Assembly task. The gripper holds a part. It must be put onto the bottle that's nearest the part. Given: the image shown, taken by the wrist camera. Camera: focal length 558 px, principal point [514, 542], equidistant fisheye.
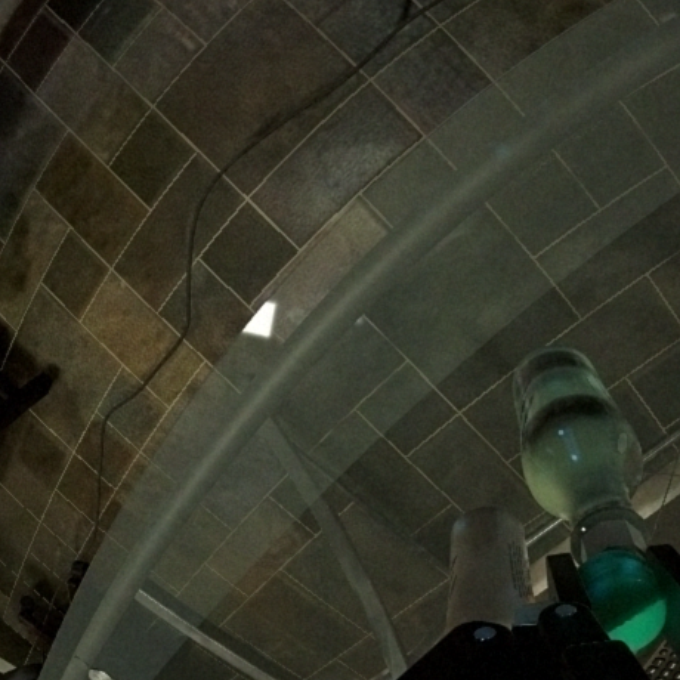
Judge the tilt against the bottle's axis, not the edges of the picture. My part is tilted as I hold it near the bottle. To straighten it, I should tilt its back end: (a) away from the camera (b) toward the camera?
a
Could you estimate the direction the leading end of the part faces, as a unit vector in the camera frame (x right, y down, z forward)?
[-0.05, -0.40, 0.92]
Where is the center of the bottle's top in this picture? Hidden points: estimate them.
[619, 570]
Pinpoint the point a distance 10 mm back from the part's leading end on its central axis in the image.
[619, 605]
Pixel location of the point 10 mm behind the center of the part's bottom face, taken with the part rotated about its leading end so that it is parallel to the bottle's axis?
[618, 612]
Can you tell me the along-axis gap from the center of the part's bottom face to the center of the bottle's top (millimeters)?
7 mm
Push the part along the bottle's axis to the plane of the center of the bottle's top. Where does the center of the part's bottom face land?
[607, 575]
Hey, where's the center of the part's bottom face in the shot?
[612, 588]
